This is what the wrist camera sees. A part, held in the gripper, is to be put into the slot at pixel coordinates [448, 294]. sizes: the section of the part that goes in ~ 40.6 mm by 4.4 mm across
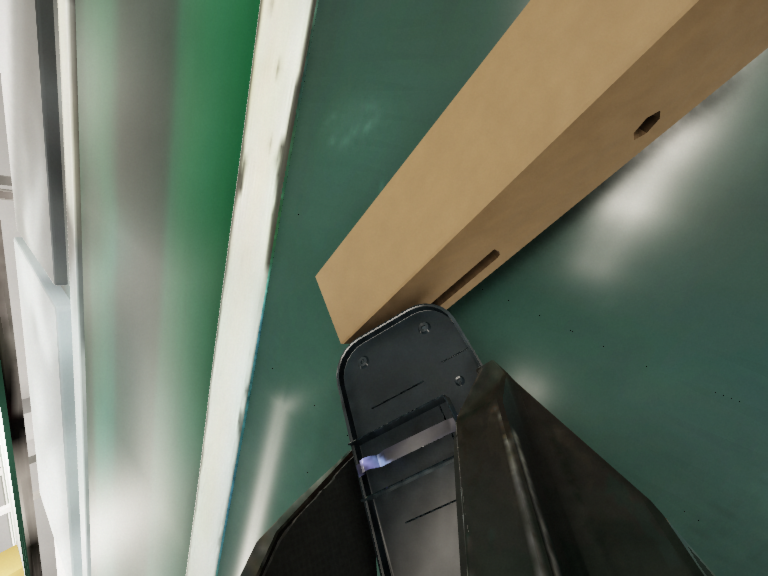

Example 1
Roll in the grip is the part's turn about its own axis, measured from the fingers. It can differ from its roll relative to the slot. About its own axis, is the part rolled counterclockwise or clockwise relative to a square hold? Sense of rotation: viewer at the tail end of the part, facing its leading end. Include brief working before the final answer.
Across its leading end, its midline runs from (346,347) to (424,302)
Square in the fingers, that would run from (354,350) to (418,297)
So it's rolled about 15° clockwise
Answer: clockwise
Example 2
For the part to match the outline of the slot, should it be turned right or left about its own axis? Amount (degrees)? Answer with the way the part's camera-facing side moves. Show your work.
Across its leading end, its midline runs from (346,347) to (424,302)
Matched to the slot, that would run from (359,351) to (414,295)
So it's rolled about 24° right
Answer: 24° left
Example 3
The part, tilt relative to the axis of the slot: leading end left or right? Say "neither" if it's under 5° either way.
neither
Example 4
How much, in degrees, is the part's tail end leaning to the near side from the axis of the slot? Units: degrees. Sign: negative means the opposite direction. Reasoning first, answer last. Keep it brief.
If it were straight, the part would be seen about 68° from end-on
It's seen about 58° from end-on
Its tail end leans 68 - 58 = 10° to the near side, so its leading end points to the far side
Answer: 10
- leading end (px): (384,325)
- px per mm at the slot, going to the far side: 1.1
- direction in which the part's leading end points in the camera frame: [-0.31, -0.71, 0.63]
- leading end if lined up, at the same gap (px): (450,298)
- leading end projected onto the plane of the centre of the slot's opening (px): (382,320)
